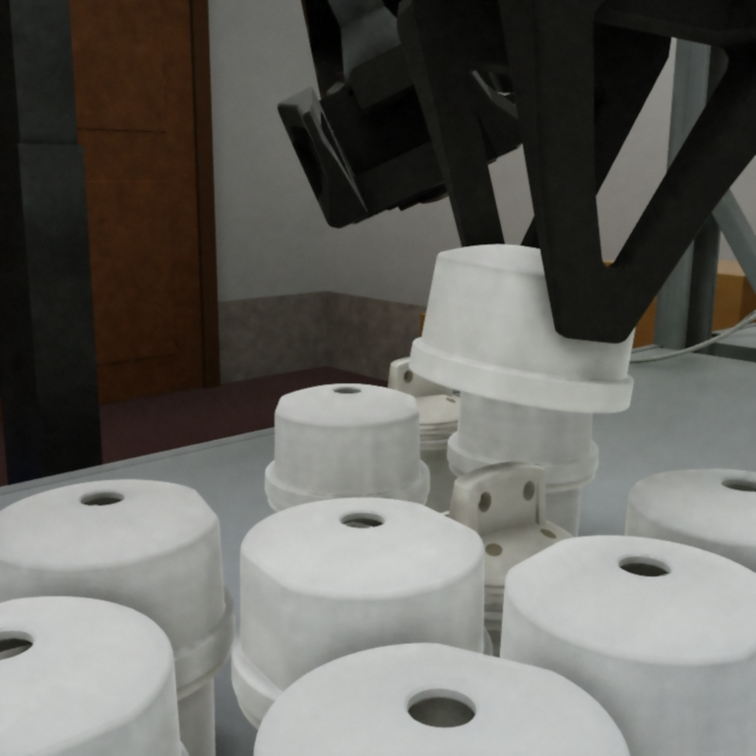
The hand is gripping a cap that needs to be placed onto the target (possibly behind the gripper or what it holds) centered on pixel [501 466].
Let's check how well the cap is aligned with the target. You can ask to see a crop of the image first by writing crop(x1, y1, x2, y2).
crop(360, 250, 700, 590)
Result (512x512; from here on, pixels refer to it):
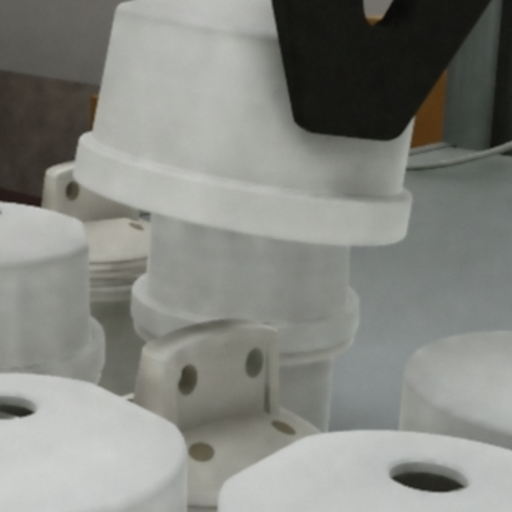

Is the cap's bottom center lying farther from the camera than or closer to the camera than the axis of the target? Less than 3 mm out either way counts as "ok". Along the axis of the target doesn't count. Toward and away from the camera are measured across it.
ok

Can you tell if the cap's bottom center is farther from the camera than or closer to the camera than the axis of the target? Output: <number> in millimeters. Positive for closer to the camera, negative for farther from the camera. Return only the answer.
1.1

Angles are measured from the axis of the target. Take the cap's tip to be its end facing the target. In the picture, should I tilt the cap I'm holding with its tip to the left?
No

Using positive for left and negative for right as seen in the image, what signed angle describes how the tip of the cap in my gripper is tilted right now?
7.9°

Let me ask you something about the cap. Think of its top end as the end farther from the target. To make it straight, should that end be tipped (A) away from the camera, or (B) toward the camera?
B
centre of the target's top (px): [212, 326]
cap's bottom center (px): [236, 203]
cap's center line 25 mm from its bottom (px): [266, 40]
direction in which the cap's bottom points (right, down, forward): [-0.15, 0.97, 0.18]
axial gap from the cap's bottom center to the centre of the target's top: 20.3 mm
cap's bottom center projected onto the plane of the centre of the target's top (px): [230, 329]
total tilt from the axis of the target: 8.7 degrees
